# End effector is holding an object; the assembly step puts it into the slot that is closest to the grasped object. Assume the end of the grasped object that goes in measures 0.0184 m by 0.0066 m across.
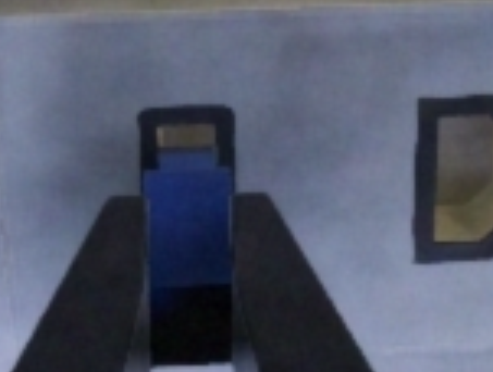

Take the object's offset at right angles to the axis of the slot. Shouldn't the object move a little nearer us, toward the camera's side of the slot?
No

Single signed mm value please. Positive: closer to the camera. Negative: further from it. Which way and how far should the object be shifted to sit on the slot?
-2.8

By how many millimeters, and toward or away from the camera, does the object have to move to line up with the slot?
2.8 mm away from the camera.
